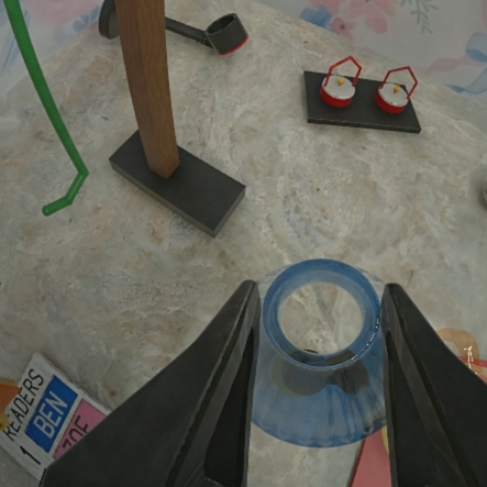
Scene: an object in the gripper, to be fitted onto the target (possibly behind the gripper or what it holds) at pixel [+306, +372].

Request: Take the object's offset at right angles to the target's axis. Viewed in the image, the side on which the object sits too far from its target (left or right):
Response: Left
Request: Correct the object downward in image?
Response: Yes
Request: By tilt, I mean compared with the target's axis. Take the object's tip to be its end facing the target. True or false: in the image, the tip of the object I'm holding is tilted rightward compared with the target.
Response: True
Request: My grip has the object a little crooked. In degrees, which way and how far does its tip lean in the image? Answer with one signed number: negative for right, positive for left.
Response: -14°
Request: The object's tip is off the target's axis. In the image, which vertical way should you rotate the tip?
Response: Up
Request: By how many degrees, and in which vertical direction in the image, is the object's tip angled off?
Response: 4° down
